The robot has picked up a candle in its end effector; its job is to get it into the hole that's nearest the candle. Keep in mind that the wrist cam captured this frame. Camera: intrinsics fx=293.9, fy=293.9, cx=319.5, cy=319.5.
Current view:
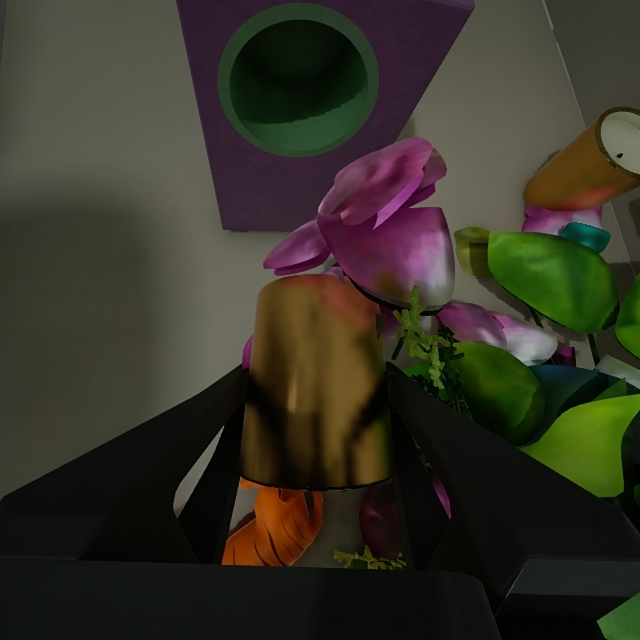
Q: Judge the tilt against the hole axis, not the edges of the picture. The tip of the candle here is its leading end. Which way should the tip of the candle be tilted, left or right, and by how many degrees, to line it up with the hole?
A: Left, 6 degrees
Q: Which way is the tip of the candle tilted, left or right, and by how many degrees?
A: Right, 6 degrees
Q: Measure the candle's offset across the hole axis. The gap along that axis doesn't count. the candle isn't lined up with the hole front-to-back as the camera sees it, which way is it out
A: back, away from the camera
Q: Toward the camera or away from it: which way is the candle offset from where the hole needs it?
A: Away
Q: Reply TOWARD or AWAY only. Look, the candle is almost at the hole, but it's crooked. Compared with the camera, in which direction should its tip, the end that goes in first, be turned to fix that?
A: TOWARD
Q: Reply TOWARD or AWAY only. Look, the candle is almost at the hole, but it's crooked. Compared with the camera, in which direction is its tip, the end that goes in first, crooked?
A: AWAY
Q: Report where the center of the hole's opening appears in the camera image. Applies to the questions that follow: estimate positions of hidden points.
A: (300, 100)
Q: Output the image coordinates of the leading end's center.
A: (318, 295)
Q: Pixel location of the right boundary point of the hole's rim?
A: (367, 93)
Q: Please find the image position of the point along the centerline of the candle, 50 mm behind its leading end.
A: (317, 429)
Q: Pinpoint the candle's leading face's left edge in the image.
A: (260, 295)
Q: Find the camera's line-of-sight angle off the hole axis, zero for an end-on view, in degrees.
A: 42 degrees
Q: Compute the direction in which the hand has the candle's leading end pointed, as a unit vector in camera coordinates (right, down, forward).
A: [0.01, -0.97, 0.26]
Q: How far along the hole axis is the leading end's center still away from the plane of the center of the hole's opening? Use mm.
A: 70.8 mm
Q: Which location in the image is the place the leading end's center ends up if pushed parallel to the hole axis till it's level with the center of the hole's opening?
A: (303, 140)
